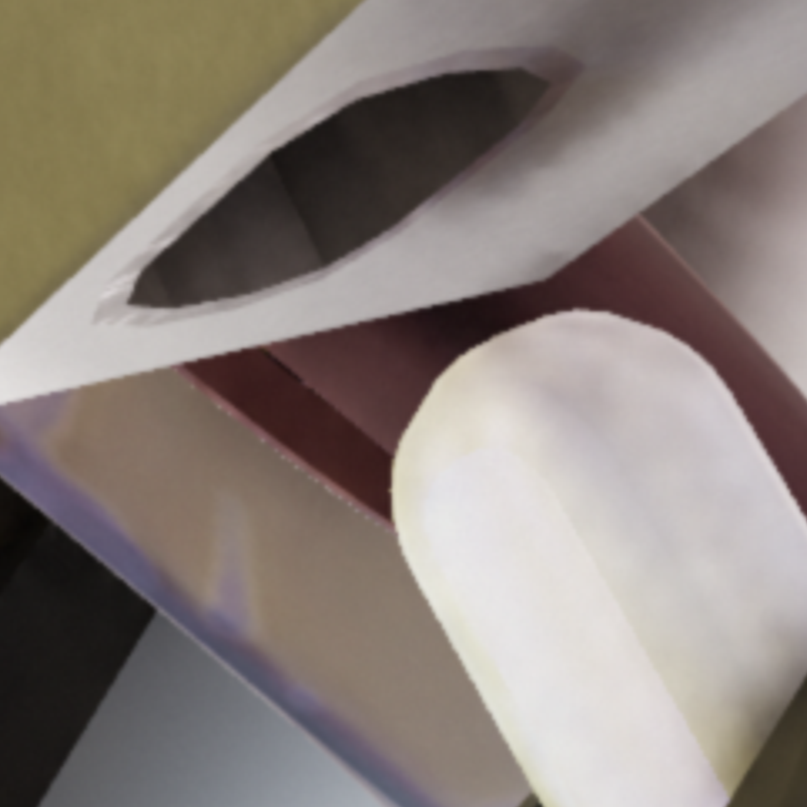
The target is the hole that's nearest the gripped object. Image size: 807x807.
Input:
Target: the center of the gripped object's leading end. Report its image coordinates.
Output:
(490, 343)
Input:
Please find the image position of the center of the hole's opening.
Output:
(338, 194)
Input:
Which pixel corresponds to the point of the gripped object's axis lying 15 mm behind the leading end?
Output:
(606, 543)
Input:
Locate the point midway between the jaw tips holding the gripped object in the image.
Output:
(779, 740)
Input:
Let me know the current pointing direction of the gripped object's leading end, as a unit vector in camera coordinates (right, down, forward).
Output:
[-0.50, -0.86, 0.13]
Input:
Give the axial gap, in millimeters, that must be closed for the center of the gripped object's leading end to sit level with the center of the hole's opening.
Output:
8 mm
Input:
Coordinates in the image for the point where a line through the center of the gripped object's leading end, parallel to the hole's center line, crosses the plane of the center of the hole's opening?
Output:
(437, 239)
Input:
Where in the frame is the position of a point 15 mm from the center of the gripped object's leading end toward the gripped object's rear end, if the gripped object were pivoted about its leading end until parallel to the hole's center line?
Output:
(595, 549)
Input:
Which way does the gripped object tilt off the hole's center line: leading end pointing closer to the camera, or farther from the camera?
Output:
closer
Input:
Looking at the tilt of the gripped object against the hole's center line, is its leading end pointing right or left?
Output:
left
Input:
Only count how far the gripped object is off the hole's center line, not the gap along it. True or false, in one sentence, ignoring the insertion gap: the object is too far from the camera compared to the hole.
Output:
True, it is too far from the camera.
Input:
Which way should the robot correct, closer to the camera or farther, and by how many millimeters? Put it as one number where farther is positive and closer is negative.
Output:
-19 mm
